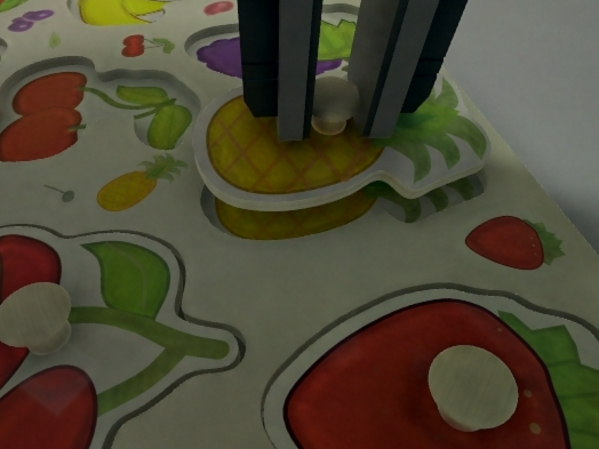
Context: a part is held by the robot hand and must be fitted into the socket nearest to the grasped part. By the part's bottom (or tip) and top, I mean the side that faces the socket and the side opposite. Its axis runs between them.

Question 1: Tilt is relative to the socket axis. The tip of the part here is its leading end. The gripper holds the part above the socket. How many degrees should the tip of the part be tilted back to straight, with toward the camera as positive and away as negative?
+11.0°

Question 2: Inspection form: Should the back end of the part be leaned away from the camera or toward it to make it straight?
The back end should be leaned 11.0° away from the camera.

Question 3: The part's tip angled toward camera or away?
away

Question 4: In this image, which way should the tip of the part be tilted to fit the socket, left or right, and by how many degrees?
Right, 5.6 degrees
